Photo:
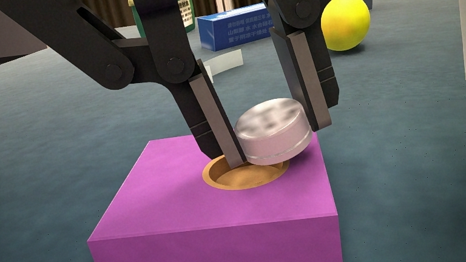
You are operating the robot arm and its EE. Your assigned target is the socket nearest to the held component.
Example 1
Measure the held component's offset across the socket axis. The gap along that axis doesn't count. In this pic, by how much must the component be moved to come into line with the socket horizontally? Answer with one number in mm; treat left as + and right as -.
+13.6 mm
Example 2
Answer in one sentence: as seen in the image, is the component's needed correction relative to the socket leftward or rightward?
Its needed correction is leftward.
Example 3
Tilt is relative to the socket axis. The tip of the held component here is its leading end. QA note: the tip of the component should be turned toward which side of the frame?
Left
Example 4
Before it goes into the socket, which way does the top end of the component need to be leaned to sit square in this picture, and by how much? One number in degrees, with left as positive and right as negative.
-11°
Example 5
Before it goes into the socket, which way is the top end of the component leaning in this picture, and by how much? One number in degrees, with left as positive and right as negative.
11°
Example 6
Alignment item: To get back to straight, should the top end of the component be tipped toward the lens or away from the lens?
The top end should be tipped 7° away from the lens.
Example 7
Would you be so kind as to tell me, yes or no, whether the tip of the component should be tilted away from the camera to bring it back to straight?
No
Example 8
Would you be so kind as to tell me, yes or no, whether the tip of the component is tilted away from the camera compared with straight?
Yes
